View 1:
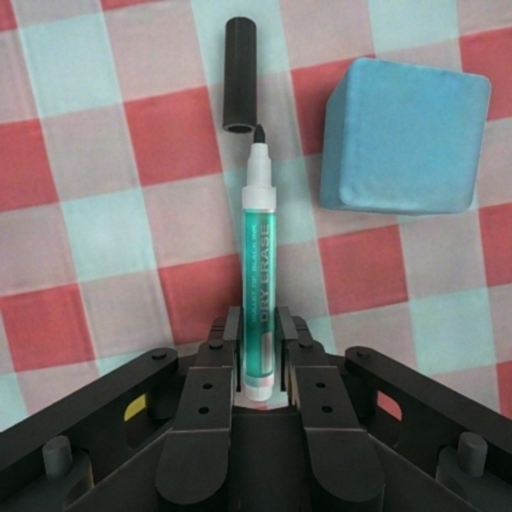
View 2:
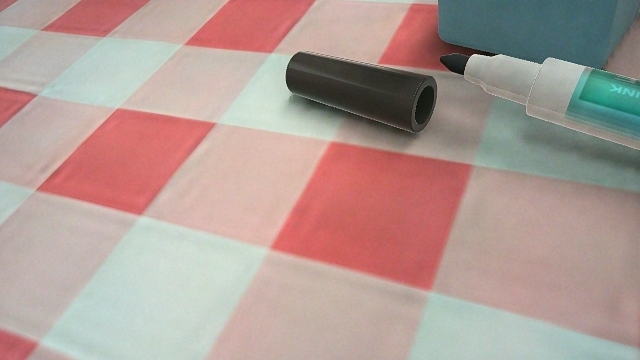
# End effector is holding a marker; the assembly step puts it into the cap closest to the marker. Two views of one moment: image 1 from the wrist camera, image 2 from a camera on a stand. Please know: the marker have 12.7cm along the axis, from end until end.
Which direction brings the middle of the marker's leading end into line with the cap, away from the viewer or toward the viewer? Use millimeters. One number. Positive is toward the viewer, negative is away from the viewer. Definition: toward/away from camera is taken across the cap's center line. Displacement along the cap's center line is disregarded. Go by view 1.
-10.0

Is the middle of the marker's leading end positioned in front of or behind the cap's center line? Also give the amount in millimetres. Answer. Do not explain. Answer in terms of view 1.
10.0 mm in front

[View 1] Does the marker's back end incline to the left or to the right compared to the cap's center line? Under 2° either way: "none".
none

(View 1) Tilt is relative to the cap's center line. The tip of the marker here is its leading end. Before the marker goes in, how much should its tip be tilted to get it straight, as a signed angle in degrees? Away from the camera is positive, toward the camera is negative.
+5°

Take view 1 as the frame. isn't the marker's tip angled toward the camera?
yes

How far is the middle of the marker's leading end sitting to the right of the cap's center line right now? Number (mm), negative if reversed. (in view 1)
8.5
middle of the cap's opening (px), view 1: (240, 129)
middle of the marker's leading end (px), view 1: (259, 124)
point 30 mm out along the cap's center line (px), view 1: (239, 195)
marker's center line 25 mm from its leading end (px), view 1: (259, 184)
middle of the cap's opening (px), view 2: (424, 105)
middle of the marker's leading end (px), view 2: (440, 58)
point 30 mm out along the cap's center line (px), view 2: (533, 134)
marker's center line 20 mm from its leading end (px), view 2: (512, 79)
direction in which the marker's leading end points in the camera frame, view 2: [-0.83, -0.36, 0.43]
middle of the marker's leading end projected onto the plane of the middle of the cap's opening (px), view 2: (438, 58)
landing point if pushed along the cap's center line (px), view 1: (259, 122)
